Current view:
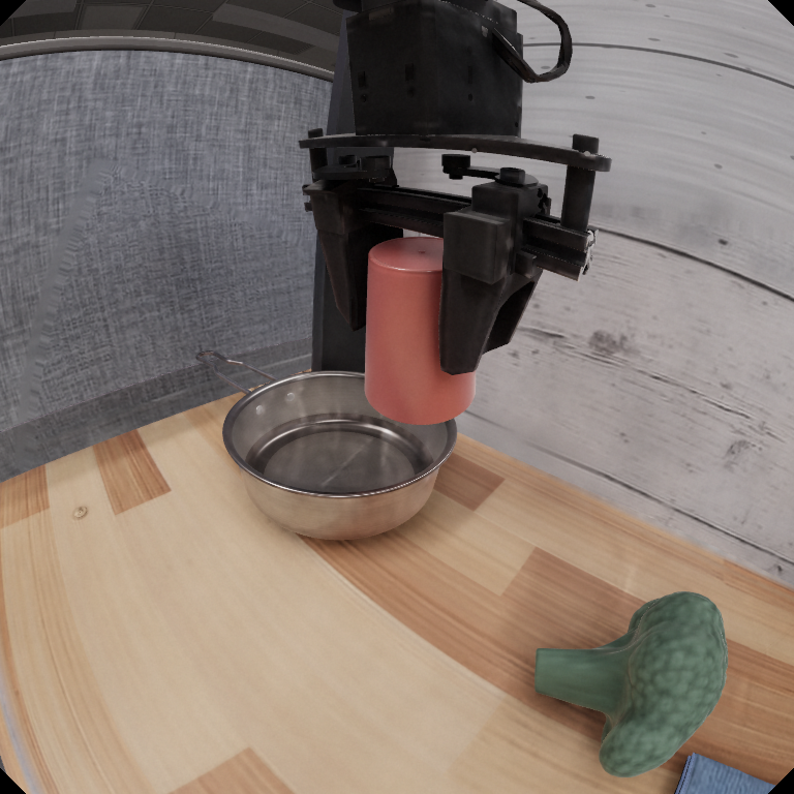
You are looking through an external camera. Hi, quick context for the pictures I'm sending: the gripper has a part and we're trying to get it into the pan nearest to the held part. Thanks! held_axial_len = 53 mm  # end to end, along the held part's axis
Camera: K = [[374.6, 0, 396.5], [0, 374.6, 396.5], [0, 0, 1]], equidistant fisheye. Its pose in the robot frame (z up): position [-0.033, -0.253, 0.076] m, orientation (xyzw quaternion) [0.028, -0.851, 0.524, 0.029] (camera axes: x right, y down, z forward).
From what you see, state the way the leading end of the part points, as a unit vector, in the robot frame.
[-0.10, -0.25, -0.96]
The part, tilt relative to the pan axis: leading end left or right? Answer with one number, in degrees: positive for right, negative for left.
+6
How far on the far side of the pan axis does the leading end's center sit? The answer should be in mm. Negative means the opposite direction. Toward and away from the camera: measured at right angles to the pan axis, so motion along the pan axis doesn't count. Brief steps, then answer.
Leading end at (420, 385), pan at (339, 419)
Gap along the axis ≈ 19.6 mm
Pushed straight in, it lands at (414, 429)
Its miss has a component of 5.7 px closer to the camera
Scale that way ≈ 1.27 px/mm
Offset = 5.7 / 1.27 = 4.5 mm
=> -4.5
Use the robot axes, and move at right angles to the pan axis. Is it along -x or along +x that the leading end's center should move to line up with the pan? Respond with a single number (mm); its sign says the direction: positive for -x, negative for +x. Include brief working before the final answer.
Move right ≈ -31.0 mm, along [-1.00, -0.03, 0.00]
Move farther from the camera ≈ 4.5 mm, along [0.03, -1.00, 0.00]
x: -31.0 × -1.0 + 4.5 × 0.03 = 31.1 mm
=> -31.1
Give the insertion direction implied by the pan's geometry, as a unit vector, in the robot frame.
[0.00, 0.00, -1.00]
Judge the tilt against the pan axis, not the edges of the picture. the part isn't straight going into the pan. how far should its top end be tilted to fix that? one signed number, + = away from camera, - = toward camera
+15°
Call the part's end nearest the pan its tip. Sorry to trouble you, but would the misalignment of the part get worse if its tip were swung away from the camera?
Yes
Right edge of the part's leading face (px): (474, 384)
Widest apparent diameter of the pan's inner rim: 216 px
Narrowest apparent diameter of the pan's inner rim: 115 px
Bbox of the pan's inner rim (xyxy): [231, 375, 447, 490]
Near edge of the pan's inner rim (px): (323, 490)
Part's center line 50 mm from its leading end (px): (421, 259)
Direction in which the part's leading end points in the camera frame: [0.02, 0.75, 0.66]
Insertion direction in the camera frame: [-0.08, 0.89, 0.45]
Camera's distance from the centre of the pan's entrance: 15.5 cm
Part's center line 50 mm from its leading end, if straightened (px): (434, 252)
